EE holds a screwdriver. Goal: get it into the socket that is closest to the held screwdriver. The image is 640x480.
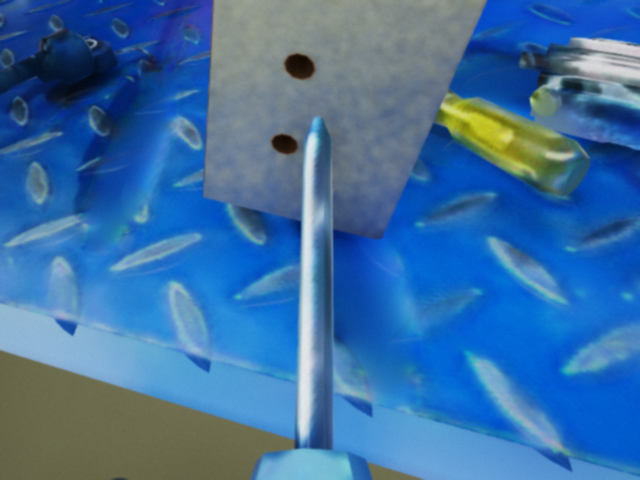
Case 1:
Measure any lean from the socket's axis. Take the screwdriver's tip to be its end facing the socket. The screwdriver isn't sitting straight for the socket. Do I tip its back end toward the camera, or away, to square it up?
Toward

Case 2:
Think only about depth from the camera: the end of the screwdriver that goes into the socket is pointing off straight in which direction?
Toward the camera

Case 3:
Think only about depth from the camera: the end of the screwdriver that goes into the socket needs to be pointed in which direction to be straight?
Away from the camera

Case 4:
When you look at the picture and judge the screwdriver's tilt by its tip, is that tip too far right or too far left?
The tip is too far left.

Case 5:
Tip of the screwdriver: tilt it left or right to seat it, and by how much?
Right by 10°

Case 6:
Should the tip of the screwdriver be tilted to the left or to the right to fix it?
The tip should be tilted to the right.

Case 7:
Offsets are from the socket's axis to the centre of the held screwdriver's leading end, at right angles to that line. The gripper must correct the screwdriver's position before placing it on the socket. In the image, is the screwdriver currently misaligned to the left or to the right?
To the right
